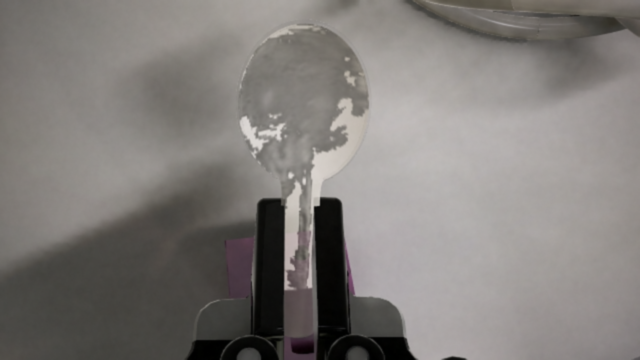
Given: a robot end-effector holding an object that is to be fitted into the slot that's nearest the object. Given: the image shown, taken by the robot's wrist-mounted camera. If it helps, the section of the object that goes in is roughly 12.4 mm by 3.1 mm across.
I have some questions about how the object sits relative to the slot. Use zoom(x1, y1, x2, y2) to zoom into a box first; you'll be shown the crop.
zoom(220, 230, 350, 360)
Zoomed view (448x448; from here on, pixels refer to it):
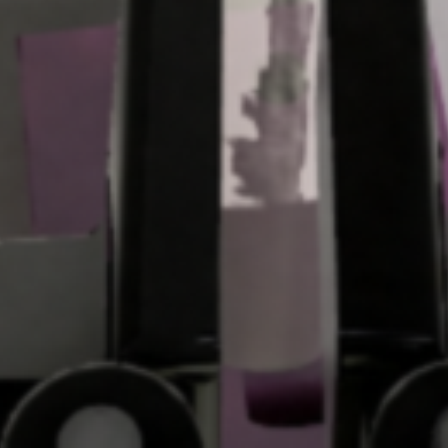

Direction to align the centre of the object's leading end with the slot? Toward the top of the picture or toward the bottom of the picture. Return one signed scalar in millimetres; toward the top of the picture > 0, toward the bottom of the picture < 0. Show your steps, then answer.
Leading end at (261, 361), slot at (325, 391)
Gap along the axis ≈ 2.4 mm
Pushed straight in, it lands at (261, 368)
Its miss has a component of 21.6 px toward the top of the picture
Scale that way ≈ 10.44 px/mm
Offset = 21.6 / 10.44 = 2.1 mm
Answer: -2.1

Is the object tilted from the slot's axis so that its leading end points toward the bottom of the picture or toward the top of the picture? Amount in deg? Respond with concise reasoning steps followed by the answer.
Leading end at (261, 361)
50 mm back along its center line: (274, 52)
If it were straight, that would be at (276, 180)
The difference has a component of 133.9 px toward the top of the picture
At about 12.38 px/mm, that's 133.9 / 12.38 = 10.8 mm
Its rear end leans asin(10.8 / 50) = 12° that way, so its leading end points toward the bottom of the picture
Answer: down, 12 degrees

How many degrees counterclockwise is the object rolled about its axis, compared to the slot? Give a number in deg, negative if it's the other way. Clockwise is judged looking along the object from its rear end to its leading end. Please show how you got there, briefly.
Across its leading end, its midline runs from (217, 360) to (306, 363)
Matched to the slot, that would run from (217, 367) to (306, 356)
So it's rolled about 9° clockwise
Answer: -9

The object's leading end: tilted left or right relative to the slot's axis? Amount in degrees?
0 degrees

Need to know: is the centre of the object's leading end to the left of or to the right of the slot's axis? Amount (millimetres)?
left, 6.2 mm

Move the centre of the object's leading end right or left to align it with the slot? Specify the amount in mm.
right, 6.2 mm

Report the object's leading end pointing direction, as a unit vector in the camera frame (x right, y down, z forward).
[-0.05, 0.67, 0.74]

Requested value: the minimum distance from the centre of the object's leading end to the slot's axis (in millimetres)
6.5 mm
